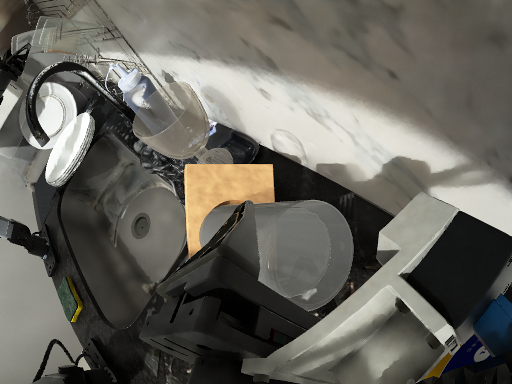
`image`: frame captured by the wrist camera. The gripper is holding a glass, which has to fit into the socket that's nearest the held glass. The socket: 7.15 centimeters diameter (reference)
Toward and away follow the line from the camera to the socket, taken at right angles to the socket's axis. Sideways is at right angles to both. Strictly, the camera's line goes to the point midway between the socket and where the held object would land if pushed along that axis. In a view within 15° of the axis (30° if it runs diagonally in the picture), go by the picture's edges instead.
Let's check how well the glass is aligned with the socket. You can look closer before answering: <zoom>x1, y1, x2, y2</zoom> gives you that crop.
<zoom>180, 140, 380, 340</zoom>
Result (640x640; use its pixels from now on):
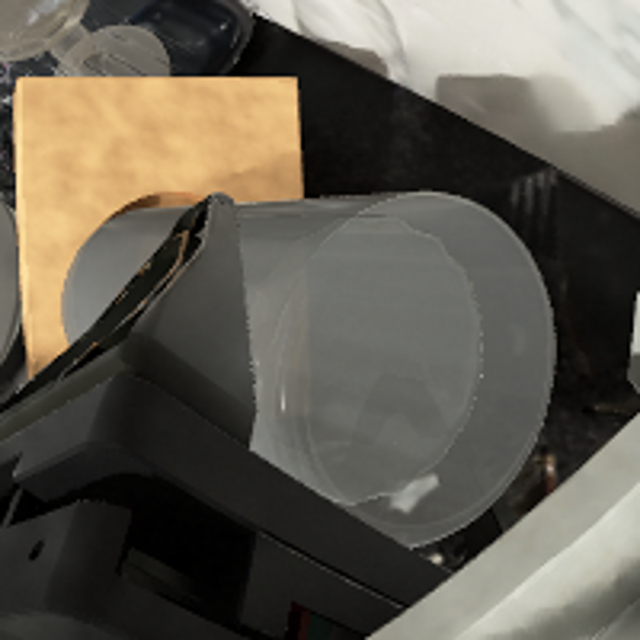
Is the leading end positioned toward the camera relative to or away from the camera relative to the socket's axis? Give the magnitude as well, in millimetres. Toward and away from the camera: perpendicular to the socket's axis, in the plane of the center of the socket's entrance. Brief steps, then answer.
Leading end at [157, 305], socket at [176, 295]
Gap along the axis ≈ 4.6 mm
Pushed straight in, it lands at [154, 303]
Its miss has a component of 16.8 px toward the camera
Scale that way ≈ 2.82 px/mm
Offset = 16.8 / 2.82 = 6.0 mm
So: toward, 6.0 mm
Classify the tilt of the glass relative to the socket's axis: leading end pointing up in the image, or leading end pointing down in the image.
down
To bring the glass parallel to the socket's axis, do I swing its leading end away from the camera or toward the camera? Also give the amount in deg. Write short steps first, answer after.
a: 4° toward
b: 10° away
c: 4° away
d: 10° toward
If it were straight, the glass would be seen about 15° from end-on
It's seen about 19° from end-on
Its tail end leans 19 - 15 = 4° away from the camera, so its leading end points toward the camera
So: c
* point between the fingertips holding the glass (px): [311, 298]
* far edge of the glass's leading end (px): [236, 344]
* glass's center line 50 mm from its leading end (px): [216, 321]
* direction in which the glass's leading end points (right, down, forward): [-0.43, 0.08, 0.90]
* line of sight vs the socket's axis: 16°
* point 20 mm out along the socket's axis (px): [192, 302]
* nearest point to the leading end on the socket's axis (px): [179, 297]
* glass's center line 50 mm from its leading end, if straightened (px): [198, 328]
